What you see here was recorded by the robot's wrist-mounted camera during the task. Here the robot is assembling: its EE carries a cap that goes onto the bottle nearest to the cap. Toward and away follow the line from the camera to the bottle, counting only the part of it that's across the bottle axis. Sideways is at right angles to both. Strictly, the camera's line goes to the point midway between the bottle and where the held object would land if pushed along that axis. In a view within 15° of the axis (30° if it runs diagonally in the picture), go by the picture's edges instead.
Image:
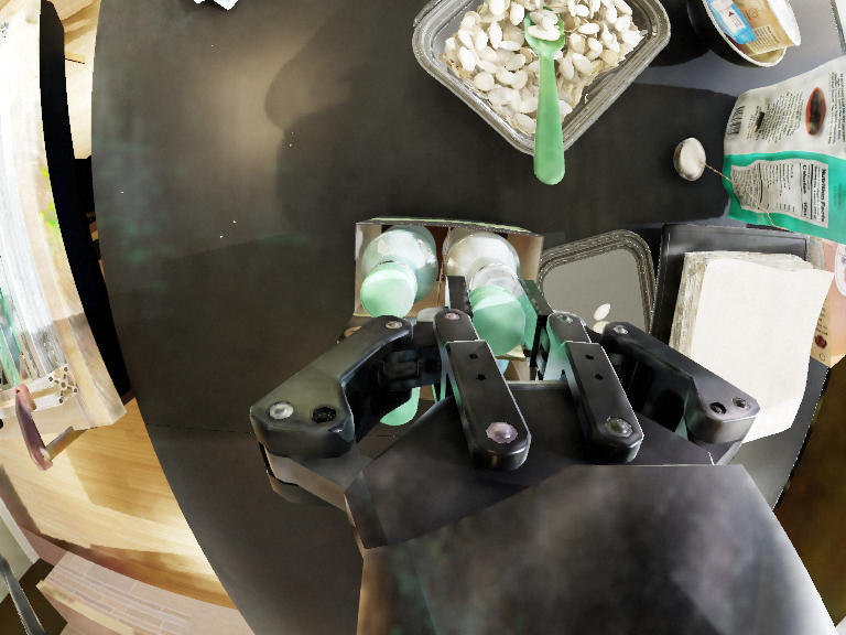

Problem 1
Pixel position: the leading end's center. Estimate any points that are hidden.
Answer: (488, 313)

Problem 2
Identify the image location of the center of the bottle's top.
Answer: (500, 297)

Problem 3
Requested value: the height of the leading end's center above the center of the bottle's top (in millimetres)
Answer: 16.2

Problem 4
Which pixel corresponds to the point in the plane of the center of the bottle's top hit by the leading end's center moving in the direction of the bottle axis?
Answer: (483, 303)

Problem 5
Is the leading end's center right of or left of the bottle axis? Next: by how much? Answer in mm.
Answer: 8.1 mm left

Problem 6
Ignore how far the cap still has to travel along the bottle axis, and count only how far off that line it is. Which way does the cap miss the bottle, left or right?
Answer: left

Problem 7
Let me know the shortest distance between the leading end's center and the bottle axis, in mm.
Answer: 8.2
